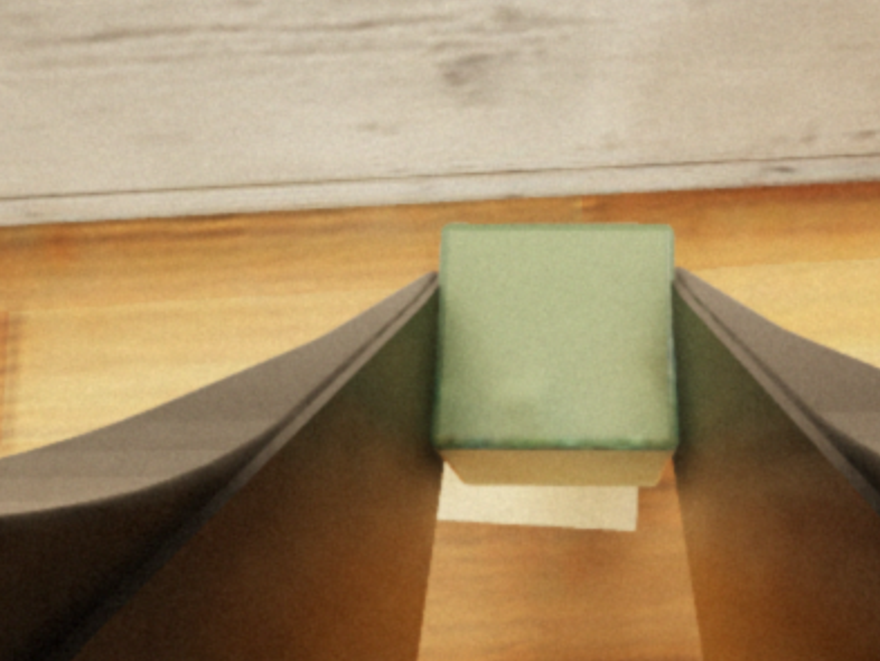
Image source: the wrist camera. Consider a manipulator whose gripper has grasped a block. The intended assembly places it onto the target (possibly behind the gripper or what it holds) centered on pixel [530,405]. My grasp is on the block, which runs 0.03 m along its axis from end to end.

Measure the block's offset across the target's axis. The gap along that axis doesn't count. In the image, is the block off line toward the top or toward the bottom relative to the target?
Toward the bottom

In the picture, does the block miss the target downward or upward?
It misses downward in the picture.

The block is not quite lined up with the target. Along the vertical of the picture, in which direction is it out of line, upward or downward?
Downward

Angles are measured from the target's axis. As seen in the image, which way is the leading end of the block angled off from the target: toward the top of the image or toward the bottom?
bottom

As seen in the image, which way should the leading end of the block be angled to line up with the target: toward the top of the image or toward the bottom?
top

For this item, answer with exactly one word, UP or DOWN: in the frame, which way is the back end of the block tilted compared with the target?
UP

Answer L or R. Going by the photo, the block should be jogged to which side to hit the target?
L

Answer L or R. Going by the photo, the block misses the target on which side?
R

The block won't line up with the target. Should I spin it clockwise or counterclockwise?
Spin it 2° clockwise.

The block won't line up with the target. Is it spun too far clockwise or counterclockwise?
It's spun 2° too far counterclockwise.

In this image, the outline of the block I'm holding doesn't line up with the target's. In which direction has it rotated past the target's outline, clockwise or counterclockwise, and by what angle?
Counterclockwise, 2°.
